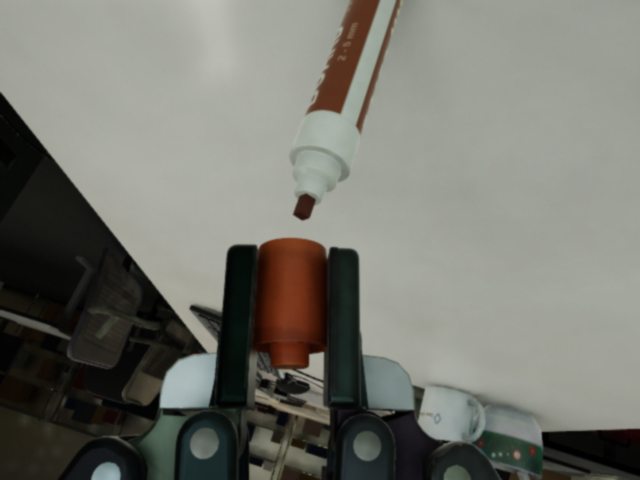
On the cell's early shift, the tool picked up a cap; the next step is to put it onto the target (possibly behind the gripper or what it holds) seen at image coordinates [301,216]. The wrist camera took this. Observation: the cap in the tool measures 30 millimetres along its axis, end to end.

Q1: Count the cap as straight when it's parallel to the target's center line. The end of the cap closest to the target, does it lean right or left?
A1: It leans left.

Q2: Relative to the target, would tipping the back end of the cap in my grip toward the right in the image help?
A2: No

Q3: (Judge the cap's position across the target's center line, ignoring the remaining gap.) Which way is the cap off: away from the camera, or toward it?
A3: away

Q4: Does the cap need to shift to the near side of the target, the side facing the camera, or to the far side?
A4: near

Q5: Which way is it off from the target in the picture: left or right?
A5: Right

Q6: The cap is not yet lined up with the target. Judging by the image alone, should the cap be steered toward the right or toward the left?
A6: Toward the left
